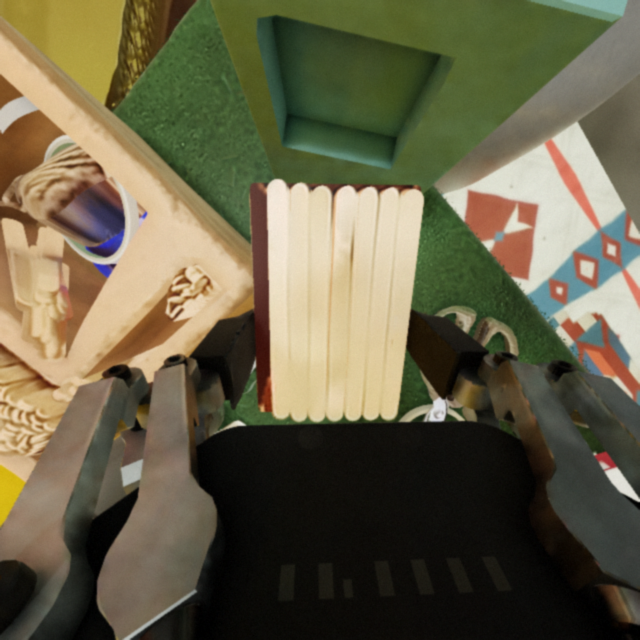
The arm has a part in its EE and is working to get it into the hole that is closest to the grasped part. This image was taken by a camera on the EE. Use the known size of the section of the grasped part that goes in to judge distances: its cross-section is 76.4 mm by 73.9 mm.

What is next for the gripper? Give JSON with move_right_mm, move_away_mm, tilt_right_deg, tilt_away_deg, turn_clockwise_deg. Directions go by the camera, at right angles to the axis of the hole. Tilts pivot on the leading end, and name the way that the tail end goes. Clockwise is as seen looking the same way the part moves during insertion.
{"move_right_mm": -1.1, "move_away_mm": -3.6, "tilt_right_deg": -10, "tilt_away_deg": -5, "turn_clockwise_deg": -2}
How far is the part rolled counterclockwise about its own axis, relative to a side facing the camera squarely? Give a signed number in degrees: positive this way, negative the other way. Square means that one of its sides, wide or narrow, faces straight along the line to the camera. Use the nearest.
-4.7
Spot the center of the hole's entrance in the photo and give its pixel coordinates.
[343, 115]
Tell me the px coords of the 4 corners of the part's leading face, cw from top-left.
[243, 178], [429, 181], [376, 220], [273, 219]
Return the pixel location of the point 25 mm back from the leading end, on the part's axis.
[329, 251]
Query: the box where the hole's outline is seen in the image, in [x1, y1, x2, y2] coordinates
[250, 8, 459, 169]
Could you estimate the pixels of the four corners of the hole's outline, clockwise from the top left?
[250, 8], [459, 58], [390, 169], [282, 146]
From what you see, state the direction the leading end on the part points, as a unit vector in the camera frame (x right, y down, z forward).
[0.00, -0.97, -0.23]
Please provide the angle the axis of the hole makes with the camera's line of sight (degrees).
54.4
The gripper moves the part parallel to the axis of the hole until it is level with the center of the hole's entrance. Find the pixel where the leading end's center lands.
[344, 121]
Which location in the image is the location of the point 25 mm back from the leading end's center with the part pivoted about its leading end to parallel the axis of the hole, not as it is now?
[322, 250]
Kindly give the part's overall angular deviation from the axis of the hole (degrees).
11.6
